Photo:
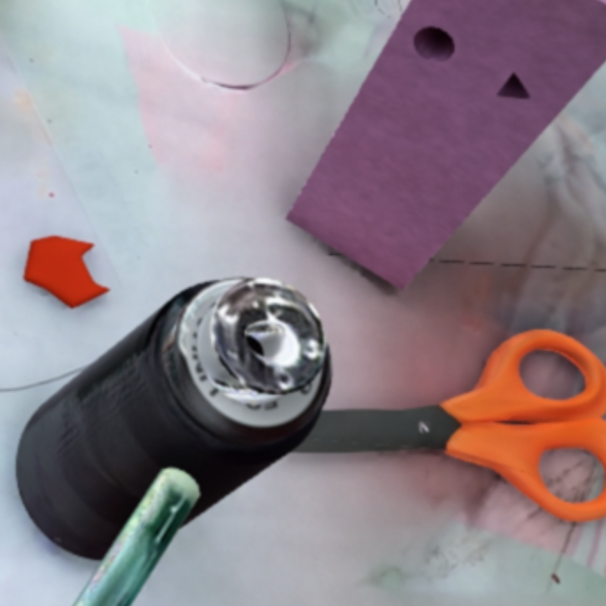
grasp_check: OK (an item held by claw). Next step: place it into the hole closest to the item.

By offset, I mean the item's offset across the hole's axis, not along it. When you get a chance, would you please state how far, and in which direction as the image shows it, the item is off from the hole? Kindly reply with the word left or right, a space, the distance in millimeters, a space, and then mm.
right 5.9 mm
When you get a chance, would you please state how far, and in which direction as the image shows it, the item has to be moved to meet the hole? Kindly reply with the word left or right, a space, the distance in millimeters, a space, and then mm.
left 5.9 mm
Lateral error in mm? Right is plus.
5.9 mm
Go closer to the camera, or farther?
Farther.
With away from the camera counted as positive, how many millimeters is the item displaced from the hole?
-1.6 mm
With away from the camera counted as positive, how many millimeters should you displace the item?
1.6 mm
